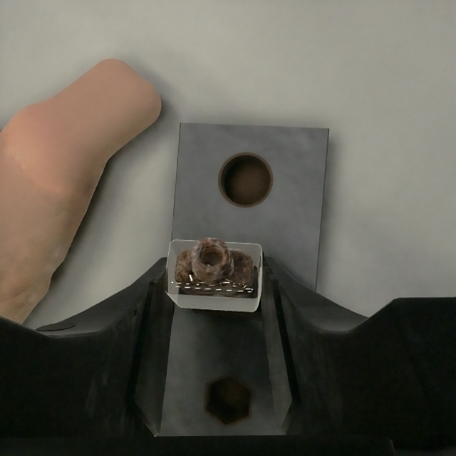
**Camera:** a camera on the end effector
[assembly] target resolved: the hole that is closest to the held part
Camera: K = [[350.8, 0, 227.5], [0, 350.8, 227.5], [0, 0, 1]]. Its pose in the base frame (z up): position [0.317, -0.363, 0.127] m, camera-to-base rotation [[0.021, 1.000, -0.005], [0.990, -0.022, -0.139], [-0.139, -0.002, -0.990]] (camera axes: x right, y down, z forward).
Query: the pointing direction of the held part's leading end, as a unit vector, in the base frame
[0.38, -0.10, -0.92]

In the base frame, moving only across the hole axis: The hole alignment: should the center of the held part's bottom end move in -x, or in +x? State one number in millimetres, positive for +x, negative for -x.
2.9

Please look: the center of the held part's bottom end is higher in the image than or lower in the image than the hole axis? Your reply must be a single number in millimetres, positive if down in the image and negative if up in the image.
-2.7

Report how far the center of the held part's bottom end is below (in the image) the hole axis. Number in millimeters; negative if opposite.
-2.7

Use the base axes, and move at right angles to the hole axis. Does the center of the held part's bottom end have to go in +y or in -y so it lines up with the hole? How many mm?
6.9 mm +y

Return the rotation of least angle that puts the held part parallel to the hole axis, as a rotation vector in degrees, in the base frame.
[6, 22, 0]

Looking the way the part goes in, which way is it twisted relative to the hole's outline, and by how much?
Counterclockwise, 3°

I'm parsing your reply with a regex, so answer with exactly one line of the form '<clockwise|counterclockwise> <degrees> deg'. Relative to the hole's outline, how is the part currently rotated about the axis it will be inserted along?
counterclockwise 3 deg

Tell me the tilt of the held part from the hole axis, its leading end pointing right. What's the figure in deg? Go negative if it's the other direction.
-6

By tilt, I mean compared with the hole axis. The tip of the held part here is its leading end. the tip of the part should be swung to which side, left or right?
right

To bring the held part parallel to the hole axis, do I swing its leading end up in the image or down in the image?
up

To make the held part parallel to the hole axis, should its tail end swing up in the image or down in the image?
down

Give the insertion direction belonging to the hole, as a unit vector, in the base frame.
[0.00, 0.00, -1.00]

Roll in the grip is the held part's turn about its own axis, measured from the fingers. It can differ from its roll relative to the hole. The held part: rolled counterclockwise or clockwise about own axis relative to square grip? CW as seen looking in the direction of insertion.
clockwise

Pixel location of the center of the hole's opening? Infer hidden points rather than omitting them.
(236, 290)

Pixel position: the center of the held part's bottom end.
(218, 287)

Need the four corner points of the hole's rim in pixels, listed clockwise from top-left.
(199, 261), (279, 269), (275, 319), (195, 310)

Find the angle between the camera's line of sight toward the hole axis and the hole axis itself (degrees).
12

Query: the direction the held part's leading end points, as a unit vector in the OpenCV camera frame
[0.03, 0.38, 0.92]

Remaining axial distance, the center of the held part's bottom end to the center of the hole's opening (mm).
Hard to tell from nearly end-on: probably 5 to 23 mm. A side view would help.

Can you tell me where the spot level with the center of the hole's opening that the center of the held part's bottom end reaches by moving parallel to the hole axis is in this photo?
(221, 284)

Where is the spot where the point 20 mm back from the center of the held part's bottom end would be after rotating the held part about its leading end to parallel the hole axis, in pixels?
(209, 295)
